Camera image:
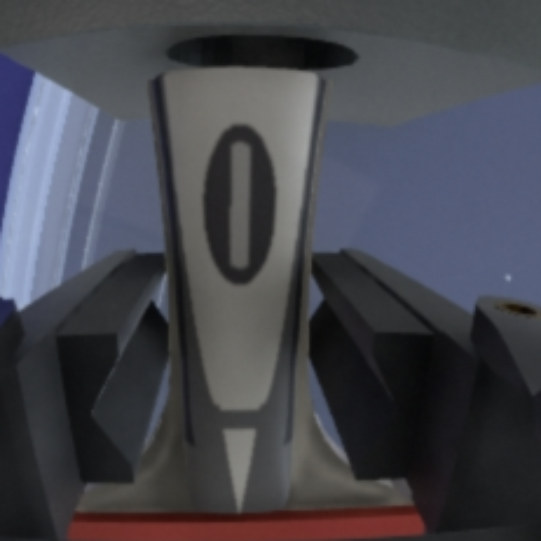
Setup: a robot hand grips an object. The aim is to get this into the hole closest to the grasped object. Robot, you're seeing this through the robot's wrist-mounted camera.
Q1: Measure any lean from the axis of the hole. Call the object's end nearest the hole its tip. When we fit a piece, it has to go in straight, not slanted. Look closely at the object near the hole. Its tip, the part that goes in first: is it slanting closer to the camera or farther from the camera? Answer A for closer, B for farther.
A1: A

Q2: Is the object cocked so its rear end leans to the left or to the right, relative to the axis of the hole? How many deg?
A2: 0 deg
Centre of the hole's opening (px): (262, 53)
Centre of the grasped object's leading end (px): (239, 77)
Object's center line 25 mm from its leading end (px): (238, 198)
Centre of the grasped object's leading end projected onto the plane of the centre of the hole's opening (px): (239, 56)
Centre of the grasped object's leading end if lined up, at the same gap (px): (262, 74)
